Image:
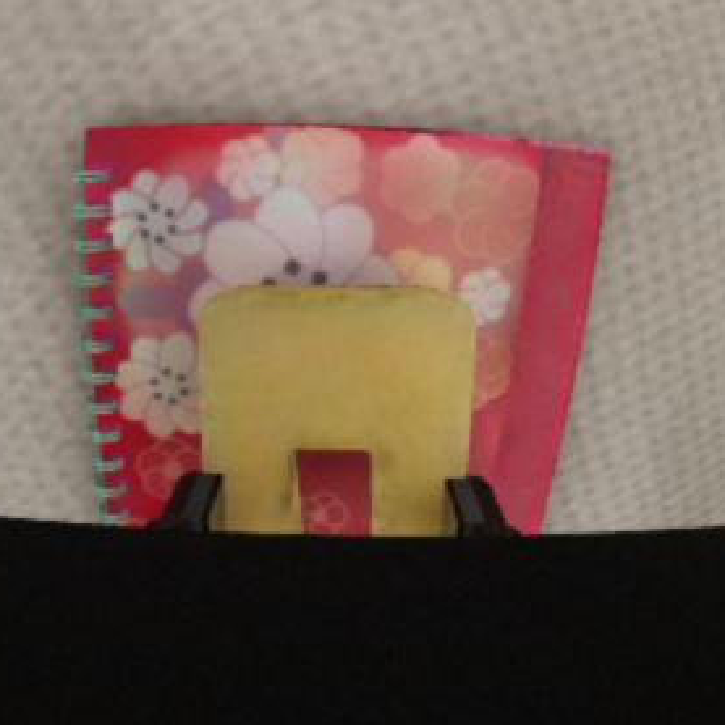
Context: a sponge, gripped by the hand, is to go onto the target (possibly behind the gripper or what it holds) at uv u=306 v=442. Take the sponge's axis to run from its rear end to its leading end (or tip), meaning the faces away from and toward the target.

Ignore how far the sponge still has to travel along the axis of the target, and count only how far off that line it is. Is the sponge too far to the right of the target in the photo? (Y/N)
Y
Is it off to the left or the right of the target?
right
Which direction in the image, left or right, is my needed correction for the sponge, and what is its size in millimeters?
Left, 7.6 mm
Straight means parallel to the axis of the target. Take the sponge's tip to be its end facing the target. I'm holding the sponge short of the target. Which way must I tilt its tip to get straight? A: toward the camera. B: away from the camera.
A
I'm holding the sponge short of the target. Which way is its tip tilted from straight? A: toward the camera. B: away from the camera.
B
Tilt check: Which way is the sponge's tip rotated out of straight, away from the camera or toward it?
The tip is rotated 11° away from the camera.
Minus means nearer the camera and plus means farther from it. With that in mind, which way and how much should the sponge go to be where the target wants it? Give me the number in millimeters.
+2.0 mm
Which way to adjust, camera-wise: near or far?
Far.
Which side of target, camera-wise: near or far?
Near.
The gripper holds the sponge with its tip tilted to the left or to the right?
The tip is tilted to the right.
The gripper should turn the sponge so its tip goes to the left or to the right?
So the tip goes to the left.
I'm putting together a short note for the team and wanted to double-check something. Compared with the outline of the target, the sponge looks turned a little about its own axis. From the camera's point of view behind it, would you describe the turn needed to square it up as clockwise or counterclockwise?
Clockwise
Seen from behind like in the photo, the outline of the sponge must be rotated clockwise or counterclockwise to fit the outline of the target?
clockwise
